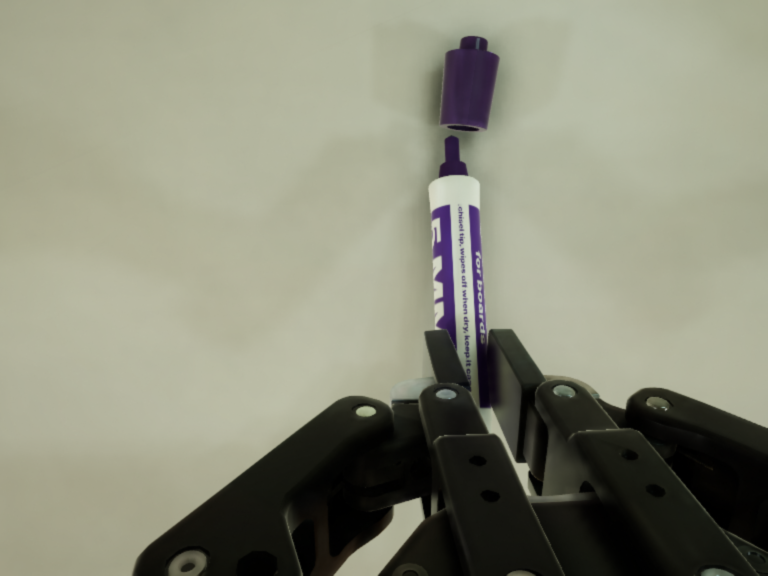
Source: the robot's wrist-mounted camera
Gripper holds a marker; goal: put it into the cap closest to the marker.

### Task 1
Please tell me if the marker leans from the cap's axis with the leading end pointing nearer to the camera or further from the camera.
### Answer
Further
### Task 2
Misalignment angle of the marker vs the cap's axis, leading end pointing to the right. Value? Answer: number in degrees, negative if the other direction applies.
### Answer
-9
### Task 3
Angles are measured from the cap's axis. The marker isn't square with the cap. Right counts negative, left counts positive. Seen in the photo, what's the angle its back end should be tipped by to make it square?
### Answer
9°
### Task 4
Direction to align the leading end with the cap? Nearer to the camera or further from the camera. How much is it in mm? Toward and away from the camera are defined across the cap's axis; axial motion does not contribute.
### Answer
Can't tell exactly from this view: somewhere between 6 mm nearer and 4 mm further. I'd look again from closer, or from another side.
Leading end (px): [451, 135]
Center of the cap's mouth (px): [463, 128]
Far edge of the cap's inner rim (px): [462, 130]
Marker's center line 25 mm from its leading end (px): [454, 202]
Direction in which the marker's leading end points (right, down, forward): [-0.01, -0.97, 0.25]
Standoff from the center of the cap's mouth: 3 mm
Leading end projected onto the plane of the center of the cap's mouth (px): [452, 127]
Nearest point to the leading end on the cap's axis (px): [462, 136]
